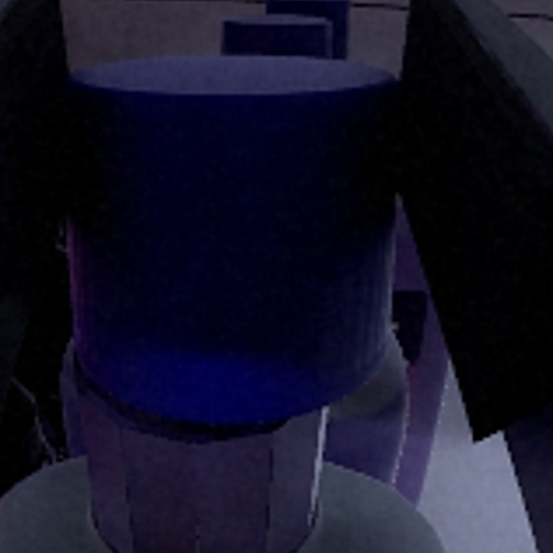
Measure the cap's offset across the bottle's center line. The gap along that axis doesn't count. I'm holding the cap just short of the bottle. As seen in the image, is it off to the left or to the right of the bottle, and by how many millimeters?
To the right, 3.9 mm
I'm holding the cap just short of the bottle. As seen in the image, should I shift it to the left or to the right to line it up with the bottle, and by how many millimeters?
To the left, 3.9 mm
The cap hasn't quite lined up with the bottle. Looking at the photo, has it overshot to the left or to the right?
It has overshot to the right.
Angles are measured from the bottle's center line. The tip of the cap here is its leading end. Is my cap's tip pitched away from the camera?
No.
